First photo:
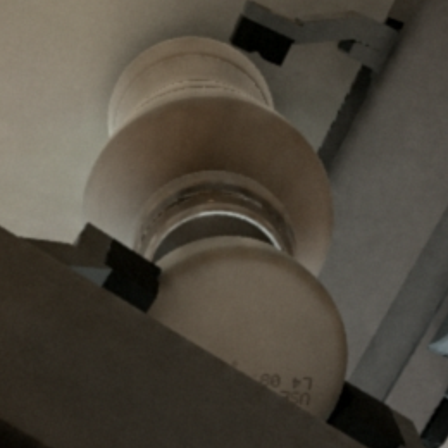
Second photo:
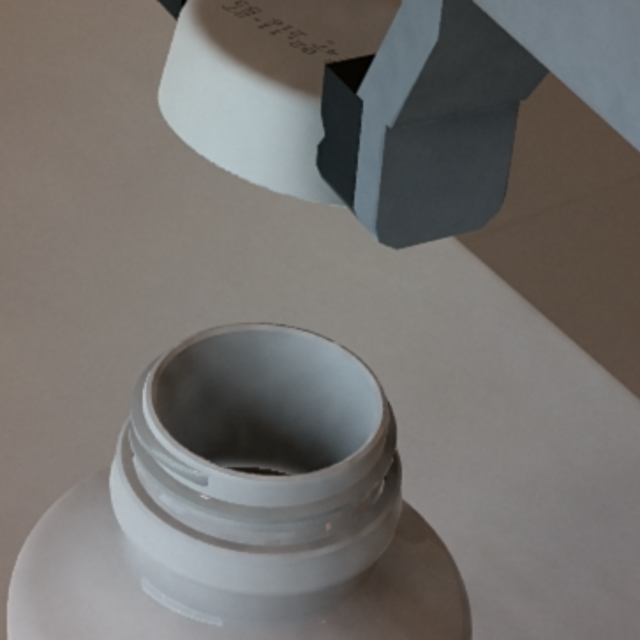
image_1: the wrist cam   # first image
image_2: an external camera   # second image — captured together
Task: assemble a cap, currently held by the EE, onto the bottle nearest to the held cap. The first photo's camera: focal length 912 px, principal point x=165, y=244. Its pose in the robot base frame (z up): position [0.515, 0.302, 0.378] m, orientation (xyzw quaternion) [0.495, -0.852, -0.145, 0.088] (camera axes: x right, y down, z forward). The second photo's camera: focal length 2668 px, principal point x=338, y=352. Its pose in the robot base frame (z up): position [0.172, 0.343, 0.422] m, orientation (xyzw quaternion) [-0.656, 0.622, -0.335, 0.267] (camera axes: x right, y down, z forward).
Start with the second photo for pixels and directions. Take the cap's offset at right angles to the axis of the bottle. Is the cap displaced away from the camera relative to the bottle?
Yes
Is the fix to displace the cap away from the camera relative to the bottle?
No
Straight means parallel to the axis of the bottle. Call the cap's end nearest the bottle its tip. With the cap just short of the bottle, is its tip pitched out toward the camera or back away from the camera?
Out toward the camera
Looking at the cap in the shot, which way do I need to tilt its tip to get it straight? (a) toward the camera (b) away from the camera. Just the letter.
b
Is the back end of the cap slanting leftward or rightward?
It slants rightward.
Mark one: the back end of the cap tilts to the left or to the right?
right
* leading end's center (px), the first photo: x=226, y=343
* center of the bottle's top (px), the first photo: x=216, y=278
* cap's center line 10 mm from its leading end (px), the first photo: x=233, y=357
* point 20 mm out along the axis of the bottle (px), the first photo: x=222, y=315
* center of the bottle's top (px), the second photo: x=267, y=398
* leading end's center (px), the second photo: x=307, y=132
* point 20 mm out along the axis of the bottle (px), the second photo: x=281, y=281
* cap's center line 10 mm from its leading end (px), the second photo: x=327, y=61
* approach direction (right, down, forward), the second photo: [-0.11, 0.77, 0.63]
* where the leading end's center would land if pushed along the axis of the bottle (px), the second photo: x=276, y=380
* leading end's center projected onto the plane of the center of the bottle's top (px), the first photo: x=213, y=262
